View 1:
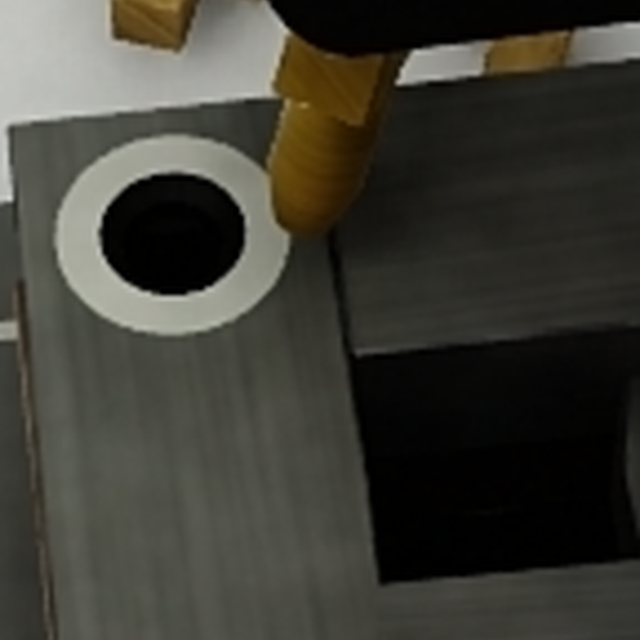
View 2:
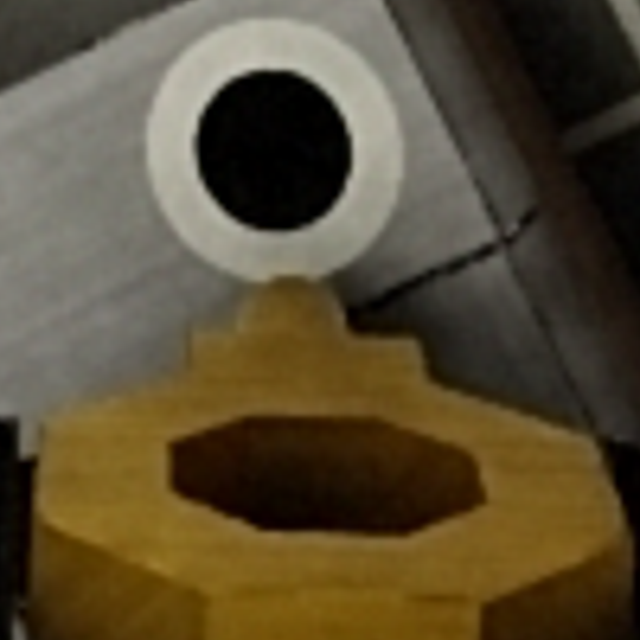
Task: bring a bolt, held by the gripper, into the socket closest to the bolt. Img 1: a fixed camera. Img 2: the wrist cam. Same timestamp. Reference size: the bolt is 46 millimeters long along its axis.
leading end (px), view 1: (301, 219)
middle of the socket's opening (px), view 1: (172, 233)
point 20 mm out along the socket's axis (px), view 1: (165, 43)
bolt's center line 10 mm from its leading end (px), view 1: (338, 100)
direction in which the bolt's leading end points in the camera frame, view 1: [-0.13, 0.63, 0.76]
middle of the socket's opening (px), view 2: (272, 150)
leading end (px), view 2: (287, 305)
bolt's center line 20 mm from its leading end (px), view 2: (307, 436)
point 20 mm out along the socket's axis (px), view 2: (180, 206)
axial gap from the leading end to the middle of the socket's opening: 3.4 mm
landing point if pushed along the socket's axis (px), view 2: (301, 294)
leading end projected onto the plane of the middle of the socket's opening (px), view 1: (300, 248)
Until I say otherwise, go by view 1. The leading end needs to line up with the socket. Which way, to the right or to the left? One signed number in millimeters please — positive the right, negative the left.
-8.1
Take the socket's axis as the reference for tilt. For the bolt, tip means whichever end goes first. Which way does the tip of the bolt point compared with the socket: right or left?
Left
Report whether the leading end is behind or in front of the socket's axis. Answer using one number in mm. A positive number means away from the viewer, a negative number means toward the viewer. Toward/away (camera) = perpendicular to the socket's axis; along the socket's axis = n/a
-1.3
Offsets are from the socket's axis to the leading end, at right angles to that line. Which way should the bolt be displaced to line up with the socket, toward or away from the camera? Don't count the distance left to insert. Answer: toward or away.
away
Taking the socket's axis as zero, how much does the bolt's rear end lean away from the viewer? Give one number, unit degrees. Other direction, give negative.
13
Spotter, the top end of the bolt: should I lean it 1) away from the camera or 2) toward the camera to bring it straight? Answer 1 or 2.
2
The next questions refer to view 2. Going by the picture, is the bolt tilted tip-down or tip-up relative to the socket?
tip-up
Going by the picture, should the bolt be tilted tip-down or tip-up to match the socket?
tip-down
